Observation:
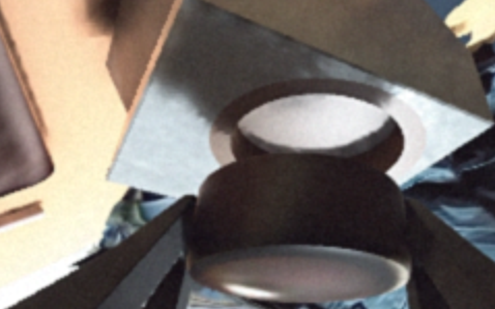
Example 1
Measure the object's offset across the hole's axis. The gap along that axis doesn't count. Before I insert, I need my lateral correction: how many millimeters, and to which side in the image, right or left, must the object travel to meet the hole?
4.7 mm, right
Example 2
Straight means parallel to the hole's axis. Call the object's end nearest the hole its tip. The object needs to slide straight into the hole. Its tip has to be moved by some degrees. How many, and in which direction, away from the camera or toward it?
3 degrees, away from the camera.
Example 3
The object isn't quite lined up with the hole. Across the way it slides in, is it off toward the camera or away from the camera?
toward
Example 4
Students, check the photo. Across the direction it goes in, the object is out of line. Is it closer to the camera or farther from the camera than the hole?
Closer
